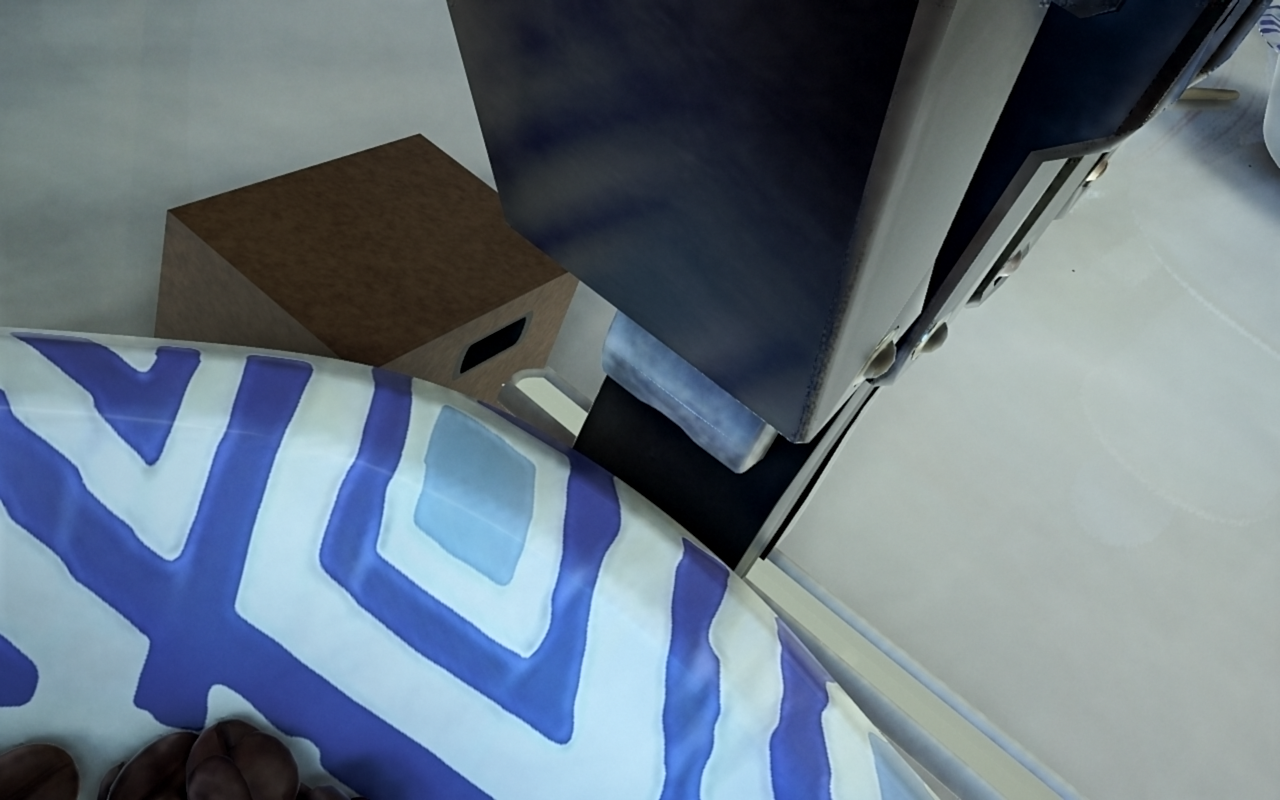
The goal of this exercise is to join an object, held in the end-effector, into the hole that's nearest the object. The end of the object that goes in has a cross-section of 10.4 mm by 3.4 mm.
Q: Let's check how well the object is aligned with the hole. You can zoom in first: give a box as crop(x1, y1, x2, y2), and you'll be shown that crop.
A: crop(330, 220, 580, 470)
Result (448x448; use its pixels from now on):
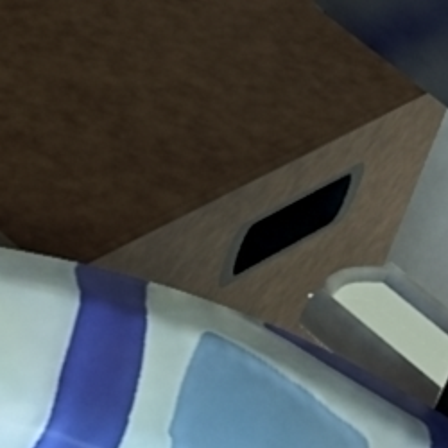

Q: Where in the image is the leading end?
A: [331, 280]

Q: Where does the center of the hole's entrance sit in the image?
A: [293, 223]

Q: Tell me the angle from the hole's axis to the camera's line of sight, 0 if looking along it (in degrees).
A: 68

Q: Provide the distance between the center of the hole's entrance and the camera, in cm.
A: 14.6 cm

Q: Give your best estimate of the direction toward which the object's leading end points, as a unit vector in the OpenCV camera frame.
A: [-0.75, -0.60, 0.27]

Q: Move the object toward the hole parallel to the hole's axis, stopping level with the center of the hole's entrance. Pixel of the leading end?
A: [248, 213]

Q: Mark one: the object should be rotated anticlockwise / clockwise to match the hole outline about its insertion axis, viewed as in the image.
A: anticlockwise

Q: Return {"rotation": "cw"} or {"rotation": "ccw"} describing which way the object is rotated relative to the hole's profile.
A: {"rotation": "cw"}

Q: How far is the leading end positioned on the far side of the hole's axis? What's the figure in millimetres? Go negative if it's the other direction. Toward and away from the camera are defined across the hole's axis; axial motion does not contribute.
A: -7.3

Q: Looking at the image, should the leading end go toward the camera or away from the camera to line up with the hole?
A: away

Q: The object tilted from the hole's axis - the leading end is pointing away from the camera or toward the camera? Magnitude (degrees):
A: 1° away

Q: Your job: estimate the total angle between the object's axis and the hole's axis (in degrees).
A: 1
